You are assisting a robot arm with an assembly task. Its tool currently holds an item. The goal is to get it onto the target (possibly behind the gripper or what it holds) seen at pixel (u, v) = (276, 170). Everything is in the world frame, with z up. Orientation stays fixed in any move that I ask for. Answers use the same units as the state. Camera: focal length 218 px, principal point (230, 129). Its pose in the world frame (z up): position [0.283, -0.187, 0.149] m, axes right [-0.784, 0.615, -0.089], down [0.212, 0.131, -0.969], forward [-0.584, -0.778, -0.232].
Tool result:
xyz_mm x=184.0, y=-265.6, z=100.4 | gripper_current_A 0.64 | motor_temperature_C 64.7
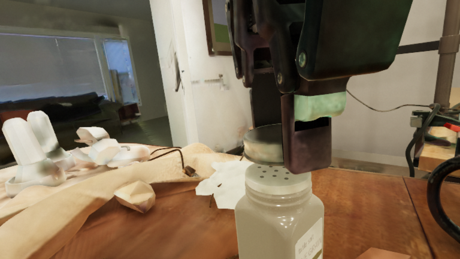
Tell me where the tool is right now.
x=184.0, y=-265.6, z=100.4
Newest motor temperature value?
64.7 C
